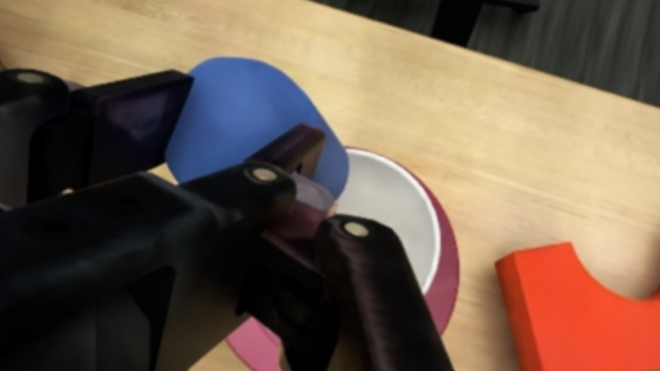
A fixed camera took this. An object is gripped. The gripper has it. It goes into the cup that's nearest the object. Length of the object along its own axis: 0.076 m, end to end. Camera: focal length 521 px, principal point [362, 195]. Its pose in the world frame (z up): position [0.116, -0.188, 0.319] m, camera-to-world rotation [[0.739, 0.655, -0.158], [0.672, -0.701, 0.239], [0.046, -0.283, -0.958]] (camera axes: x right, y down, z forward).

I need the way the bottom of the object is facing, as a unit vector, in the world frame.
[-0.07, 0.24, -0.97]
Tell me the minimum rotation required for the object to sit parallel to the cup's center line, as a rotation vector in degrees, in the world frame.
[-14, -4, 0]
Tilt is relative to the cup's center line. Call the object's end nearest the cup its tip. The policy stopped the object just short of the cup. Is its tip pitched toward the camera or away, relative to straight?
Its tip is pitched away from the camera.
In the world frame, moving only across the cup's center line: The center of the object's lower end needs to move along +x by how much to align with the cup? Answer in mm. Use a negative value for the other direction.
+29.7
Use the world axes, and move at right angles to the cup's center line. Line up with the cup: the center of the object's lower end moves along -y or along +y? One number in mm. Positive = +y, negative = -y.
-9.3
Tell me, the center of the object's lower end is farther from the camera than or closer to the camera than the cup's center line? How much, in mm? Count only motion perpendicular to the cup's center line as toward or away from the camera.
Farther, 28.9 mm
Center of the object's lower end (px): [299, 168]
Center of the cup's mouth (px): [338, 239]
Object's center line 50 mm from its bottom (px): [267, 149]
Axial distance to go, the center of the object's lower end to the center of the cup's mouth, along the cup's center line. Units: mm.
Unclear from nearly end-on: probably 2 to 24 mm. A look from the side would help.
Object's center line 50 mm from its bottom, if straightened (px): [287, 113]
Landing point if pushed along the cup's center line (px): [300, 173]
